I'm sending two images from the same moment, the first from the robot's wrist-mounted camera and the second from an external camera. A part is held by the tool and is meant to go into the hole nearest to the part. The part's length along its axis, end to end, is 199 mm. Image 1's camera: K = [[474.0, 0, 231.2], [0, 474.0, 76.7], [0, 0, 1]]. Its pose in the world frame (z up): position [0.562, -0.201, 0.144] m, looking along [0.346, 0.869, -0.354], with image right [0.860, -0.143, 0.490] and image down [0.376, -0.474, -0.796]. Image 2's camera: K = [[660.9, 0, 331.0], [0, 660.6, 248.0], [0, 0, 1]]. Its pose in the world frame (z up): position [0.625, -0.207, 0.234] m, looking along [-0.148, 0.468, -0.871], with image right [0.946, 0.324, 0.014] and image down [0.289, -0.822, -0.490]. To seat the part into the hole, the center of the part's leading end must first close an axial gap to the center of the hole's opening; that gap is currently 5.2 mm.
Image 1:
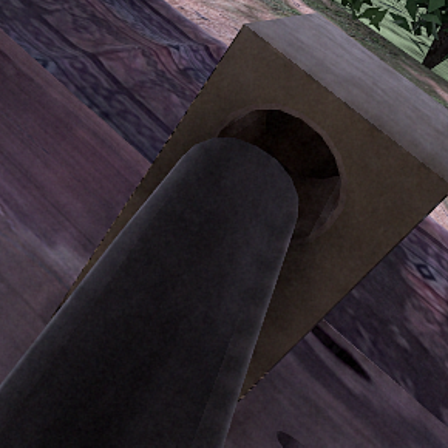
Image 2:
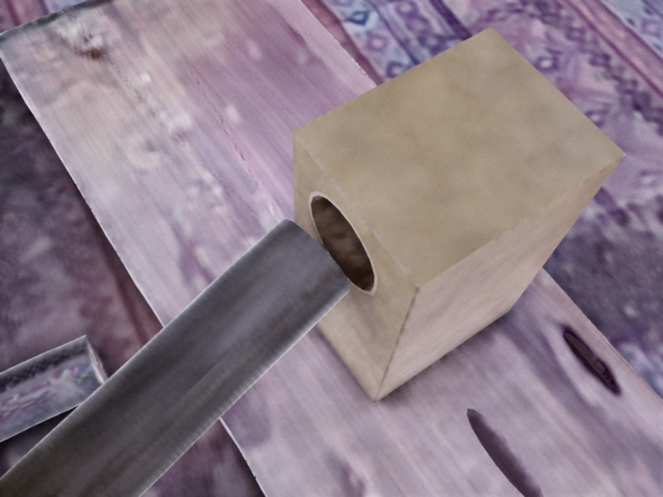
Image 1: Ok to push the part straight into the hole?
Not yet. Swing the part's rear end 4° left and 12° toward the top of the picture, pivoting on its leading end. Shift the part 5.3 mm right and 2.5 mm toward the top of the picture. Then slide it straight in.
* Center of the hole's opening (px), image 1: (272,175)
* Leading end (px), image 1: (234,194)
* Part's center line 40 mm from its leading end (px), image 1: (116,417)
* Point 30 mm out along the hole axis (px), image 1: (196,258)
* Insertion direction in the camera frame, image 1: [0.39, -0.16, 0.90]
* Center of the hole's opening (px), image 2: (341,243)
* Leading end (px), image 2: (315,255)
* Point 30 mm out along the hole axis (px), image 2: (227,311)
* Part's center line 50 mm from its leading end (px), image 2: (152,410)
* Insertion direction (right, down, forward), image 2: [0.82, -0.49, 0.29]
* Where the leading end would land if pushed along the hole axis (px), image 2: (333,244)
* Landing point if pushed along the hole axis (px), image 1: (245,183)
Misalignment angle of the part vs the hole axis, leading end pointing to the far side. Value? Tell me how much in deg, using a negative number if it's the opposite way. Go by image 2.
-3
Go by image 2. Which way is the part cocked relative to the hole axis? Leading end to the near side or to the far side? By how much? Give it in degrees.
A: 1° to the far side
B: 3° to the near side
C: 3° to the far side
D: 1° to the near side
B
